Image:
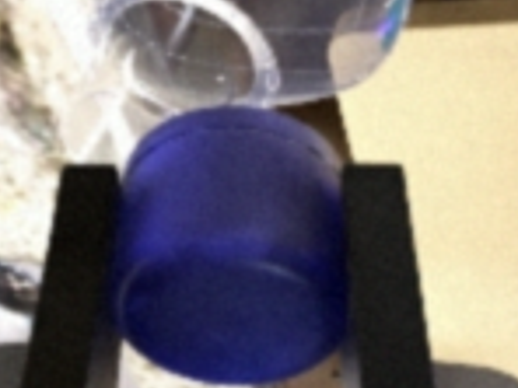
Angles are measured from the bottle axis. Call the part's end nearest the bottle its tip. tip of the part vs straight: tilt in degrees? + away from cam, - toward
+7.7°

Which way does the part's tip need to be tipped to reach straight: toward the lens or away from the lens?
Toward the lens, by 7.7°.

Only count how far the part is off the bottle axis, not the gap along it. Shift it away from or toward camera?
Away

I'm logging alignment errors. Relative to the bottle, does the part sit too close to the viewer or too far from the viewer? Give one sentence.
It sits too close to the viewer.

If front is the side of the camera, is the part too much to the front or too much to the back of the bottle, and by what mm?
Too much to the front, 6.2 mm.

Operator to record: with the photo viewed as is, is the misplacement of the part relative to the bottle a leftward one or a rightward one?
Rightward

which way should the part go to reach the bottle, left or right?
left

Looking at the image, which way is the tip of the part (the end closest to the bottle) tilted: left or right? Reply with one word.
left

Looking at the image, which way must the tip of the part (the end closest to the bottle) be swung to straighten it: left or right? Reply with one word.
right
